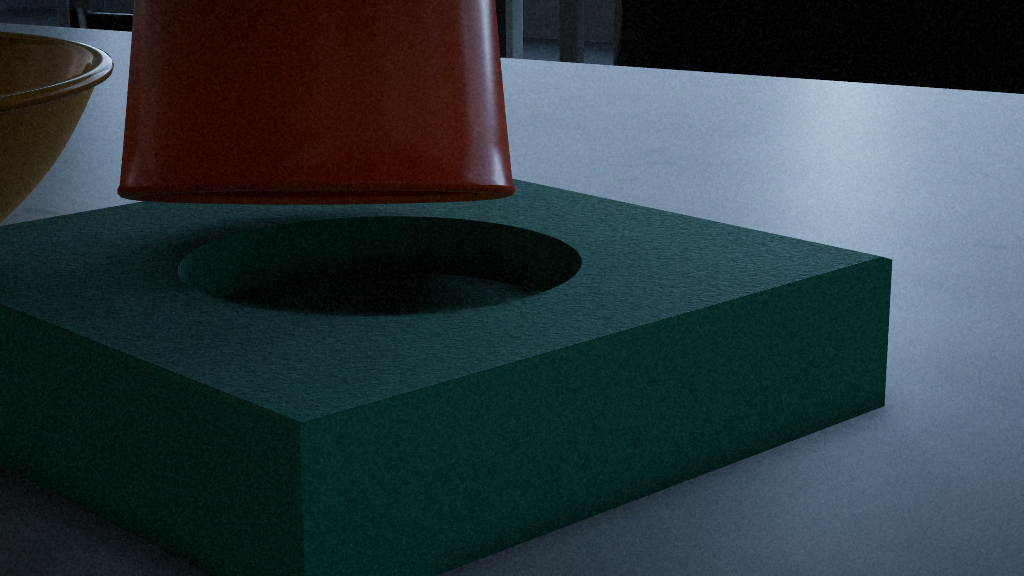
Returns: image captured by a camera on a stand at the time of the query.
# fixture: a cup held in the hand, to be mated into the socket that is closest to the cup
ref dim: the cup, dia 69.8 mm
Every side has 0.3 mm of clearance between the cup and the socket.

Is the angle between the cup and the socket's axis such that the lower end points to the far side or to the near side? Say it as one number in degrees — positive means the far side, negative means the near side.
-14
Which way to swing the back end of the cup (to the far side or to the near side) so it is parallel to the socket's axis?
near side
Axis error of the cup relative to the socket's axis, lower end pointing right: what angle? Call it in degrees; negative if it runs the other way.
-1
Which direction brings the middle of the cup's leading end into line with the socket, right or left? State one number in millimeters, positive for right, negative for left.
11
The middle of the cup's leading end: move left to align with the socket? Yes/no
no
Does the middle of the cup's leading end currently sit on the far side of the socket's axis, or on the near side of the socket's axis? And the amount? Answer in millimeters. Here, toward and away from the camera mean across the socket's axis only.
7 mm to the far side
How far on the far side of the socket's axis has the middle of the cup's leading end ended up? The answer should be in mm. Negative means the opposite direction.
7
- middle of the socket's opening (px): [381, 260]
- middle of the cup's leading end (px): [318, 198]
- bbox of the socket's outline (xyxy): [178, 216, 581, 315]
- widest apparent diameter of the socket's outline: 403 px
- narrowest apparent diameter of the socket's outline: 99 px
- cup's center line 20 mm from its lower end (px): [317, 85]
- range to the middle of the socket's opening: 32.1 cm
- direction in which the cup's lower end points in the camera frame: [0.01, 1.00, 0.01]
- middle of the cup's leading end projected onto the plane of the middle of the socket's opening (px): [320, 252]
